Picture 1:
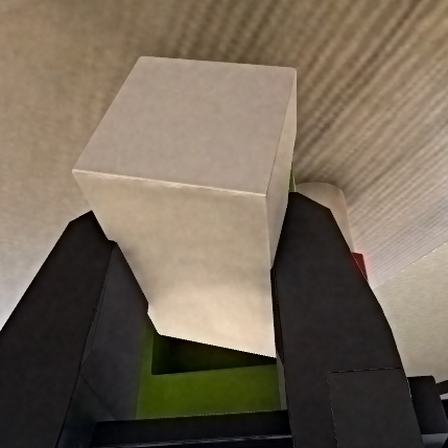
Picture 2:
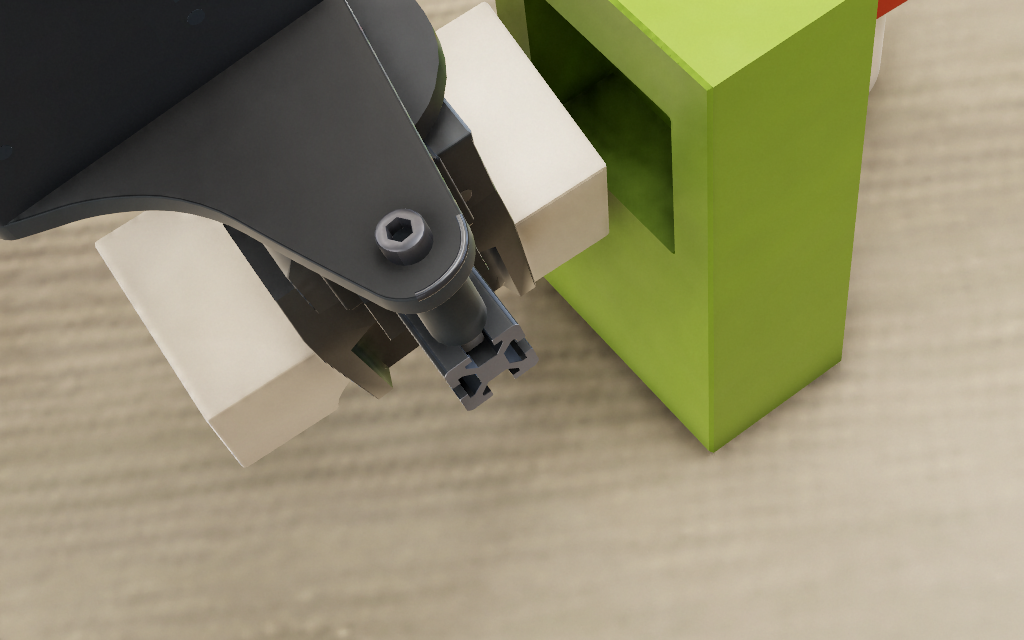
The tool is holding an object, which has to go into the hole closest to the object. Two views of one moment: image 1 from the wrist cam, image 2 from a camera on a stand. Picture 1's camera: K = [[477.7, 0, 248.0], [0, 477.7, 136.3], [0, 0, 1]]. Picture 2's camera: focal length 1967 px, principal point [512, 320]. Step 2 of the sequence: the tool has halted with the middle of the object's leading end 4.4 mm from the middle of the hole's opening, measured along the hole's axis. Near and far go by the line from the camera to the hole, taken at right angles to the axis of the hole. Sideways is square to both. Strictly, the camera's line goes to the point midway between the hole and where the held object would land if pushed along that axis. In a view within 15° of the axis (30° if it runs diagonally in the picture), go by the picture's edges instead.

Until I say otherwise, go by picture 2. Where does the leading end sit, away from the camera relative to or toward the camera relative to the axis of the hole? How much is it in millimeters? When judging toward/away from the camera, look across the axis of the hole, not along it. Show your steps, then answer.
Picture 2: leading end at [552, 119], hole at [599, 119]
Picture 1: leading end at [231, 291], hole at [215, 304]
Let g be the gap along the axis, d the offset away from picture 2's camera, and s the offset downward in picture 2
s ≈ -3.6 mm
In picture 2 it looks 5.5 mm out along the axis: 0.94 g + 0.35 d = 5.5
In picture 1 it looks 5.2 mm across the axis (right is positive): 0.91 d - 0.42 s = 5.2
Solving: g = 4.3 mm, d = 4.1 mm
Final answer: Away, 4.1 mm
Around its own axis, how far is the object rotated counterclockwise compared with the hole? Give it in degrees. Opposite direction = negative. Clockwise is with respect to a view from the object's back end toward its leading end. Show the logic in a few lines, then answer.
Across its leading end, its midline runs from [494, 40] to [611, 200]
Matched to the hole, that would run from [497, 53] to [610, 188]
So it's rolled about 15° clockwise
Final answer: -15
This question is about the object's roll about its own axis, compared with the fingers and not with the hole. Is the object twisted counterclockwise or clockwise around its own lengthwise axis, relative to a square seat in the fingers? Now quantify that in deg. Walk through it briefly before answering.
Across its leading end, its midline runs from [494, 40] to [611, 200]
Square in the fingers, that would run from [497, 53] to [610, 188]
So it's rolled about 15° clockwise
Final answer: Clockwise, 15°
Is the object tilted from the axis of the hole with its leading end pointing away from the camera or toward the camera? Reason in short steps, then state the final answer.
If it were straight, the object would be seen about 70° from end-on
It's seen about 78° from end-on
Its back end leans 78 - 70 = 8° away from the camera, so its leading end points toward the camera
Final answer: Toward
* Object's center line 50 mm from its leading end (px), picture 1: [204, 165]
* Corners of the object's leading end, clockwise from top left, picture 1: [192, 235], [297, 251], [279, 360], [158, 336]
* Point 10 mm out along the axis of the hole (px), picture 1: [206, 291]
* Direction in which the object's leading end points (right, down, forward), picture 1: [0.07, 0.69, 0.72]
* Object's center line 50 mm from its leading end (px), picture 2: [251, 309]
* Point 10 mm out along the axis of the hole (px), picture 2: [542, 156]
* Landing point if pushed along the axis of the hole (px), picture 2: [577, 103]
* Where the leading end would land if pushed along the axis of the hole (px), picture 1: [234, 297]
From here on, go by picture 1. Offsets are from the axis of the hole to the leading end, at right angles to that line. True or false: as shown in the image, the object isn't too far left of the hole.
True
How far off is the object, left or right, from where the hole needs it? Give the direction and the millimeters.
5.2 mm right
